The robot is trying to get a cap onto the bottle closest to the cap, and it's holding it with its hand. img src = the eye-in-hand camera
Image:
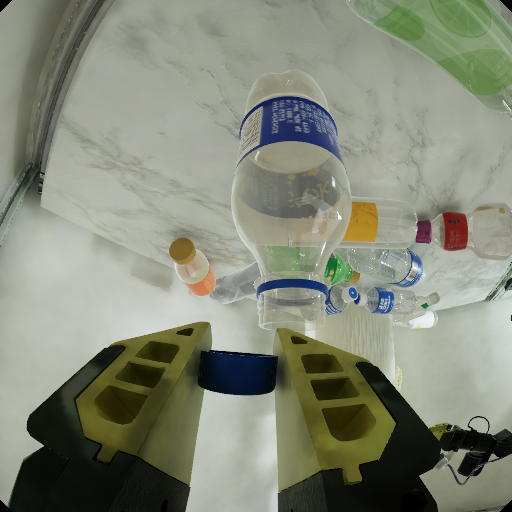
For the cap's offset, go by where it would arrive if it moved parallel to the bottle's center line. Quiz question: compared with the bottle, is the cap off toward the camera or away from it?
Toward it
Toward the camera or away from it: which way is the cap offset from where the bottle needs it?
Toward
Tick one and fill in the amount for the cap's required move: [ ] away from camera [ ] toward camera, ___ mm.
Away from camera, 4.2 mm
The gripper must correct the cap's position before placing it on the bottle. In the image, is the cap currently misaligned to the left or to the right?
To the left
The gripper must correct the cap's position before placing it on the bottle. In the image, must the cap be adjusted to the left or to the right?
To the right
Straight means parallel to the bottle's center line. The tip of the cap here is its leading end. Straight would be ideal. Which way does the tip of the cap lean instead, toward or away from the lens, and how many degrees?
Toward the lens, 4°
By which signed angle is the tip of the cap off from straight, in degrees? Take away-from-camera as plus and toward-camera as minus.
-4°
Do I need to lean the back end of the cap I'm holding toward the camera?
Yes.
